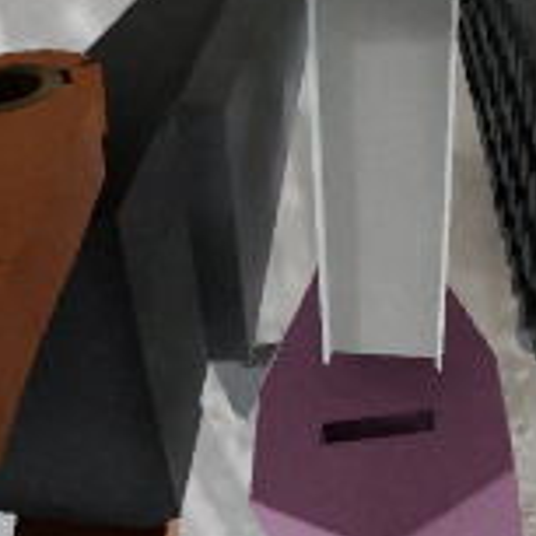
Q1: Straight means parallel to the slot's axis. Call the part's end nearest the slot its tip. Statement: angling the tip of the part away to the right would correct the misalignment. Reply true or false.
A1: true
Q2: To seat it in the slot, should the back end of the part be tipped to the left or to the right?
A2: left
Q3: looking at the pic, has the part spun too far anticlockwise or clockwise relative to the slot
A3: clockwise
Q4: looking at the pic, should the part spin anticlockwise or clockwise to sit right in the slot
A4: anticlockwise
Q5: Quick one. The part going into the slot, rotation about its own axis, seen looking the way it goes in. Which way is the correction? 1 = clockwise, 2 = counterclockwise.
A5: 2
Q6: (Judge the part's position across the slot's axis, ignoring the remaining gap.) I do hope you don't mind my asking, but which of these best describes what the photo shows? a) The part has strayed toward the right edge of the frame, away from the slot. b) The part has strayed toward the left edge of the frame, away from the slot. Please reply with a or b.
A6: a
